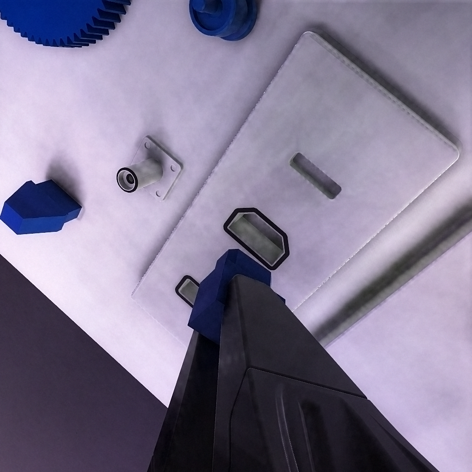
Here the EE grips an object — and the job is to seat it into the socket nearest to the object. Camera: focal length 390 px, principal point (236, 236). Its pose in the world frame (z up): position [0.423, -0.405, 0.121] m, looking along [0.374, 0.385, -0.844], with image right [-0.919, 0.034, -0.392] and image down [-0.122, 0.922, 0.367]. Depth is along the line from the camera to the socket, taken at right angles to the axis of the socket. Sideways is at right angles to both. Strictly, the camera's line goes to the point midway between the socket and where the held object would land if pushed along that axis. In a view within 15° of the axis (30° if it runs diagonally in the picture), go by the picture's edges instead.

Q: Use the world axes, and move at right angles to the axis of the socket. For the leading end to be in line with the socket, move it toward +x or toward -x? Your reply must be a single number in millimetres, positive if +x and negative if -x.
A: 0

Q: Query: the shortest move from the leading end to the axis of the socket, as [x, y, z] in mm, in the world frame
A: [0.5, -5.7, 0.0]

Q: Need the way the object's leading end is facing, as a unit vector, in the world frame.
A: [0.26, -0.19, -0.95]

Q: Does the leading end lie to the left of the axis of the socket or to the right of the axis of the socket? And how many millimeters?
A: 4 mm right

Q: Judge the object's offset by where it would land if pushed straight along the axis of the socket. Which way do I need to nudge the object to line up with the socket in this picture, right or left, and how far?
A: Left, 4 mm

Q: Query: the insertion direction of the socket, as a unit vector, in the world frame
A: [0.00, 0.00, -1.00]

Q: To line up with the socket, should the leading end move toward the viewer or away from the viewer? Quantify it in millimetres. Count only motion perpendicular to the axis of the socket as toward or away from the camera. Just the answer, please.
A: 4 mm toward

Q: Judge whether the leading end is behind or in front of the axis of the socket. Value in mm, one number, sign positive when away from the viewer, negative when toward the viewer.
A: +4

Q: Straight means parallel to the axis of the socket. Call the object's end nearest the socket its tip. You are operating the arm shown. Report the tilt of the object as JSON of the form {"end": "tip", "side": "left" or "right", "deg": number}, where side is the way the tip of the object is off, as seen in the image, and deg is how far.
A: {"end": "tip", "side": "left", "deg": 19}

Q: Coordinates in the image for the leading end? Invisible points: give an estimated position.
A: (246, 268)

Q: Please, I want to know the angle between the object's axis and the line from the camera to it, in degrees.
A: 39

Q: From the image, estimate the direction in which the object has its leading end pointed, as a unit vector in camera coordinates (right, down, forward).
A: [0.12, -0.55, 0.82]

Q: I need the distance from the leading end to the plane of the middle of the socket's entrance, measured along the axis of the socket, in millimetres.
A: 12

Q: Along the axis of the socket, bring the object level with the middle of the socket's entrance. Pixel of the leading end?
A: (260, 252)

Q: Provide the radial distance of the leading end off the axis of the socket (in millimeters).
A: 6
